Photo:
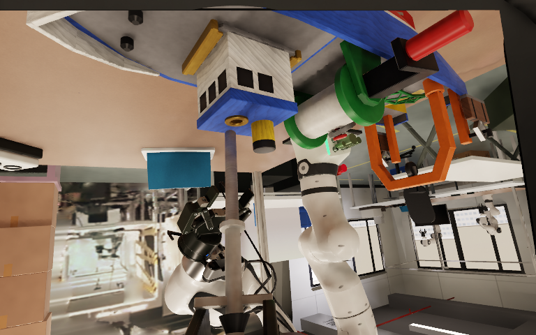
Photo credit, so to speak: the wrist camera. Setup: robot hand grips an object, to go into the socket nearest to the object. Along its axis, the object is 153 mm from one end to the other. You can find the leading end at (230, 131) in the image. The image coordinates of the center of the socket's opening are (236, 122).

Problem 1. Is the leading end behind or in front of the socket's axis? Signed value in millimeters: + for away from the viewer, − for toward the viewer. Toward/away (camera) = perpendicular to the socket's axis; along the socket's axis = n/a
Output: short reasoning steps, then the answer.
Leading end at (230, 131), socket at (236, 122)
Gap along the axis ≈ 4.5 mm
Pushed straight in, it lands at (229, 125)
Its miss has a component of 3.1 px away from the viewer
Scale that way ≈ 0.52 px/mm
Offset = 3.1 / 0.52 = 6.0 mm
Answer: +6.0

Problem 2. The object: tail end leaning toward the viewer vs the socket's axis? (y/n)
yes

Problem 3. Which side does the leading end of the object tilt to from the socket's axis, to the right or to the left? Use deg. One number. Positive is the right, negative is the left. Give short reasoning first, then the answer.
Leading end at (230, 131)
50 mm back along its center line: (231, 191)
If it were straight, that would be at (234, 199)
The difference has a component of 2.2 px to the left
At about 1.52 px/mm, that's 2.2 / 1.52 = 1.4 mm
Its tail end leans asin(1.4 / 50) = 2° that way, so its leading end points to the right
Answer: +2

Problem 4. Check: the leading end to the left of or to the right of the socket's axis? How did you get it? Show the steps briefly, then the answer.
Leading end at (230, 131), socket at (236, 122)
Gap along the axis ≈ 4.5 mm
Pushed straight in, it lands at (229, 125)
Its miss has a component of 7.1 px to the left
Scale that way ≈ 1.39 px/mm
Offset = 7.1 / 1.39 = 5.1 mm
Answer: left

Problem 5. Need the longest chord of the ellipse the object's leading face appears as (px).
10 px

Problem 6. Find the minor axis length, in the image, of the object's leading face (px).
7 px

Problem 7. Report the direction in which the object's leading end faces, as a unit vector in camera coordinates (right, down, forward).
[-0.09, -0.83, 0.56]
